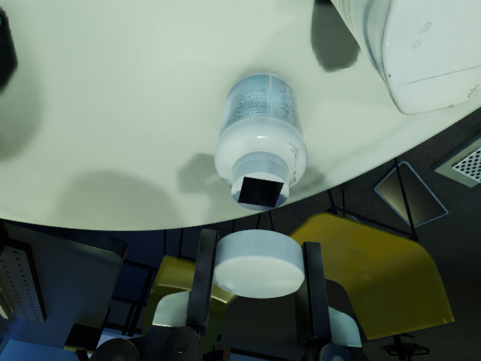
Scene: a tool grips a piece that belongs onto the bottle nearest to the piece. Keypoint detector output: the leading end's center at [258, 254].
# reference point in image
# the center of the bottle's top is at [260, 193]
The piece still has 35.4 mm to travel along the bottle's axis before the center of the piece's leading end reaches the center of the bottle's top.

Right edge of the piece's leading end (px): [302, 256]
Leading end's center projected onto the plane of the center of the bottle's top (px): [259, 195]

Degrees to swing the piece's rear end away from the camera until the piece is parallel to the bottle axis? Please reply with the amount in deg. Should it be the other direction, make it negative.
0

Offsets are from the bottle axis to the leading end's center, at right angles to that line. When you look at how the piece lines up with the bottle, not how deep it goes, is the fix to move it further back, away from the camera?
No

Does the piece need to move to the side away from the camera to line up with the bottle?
No
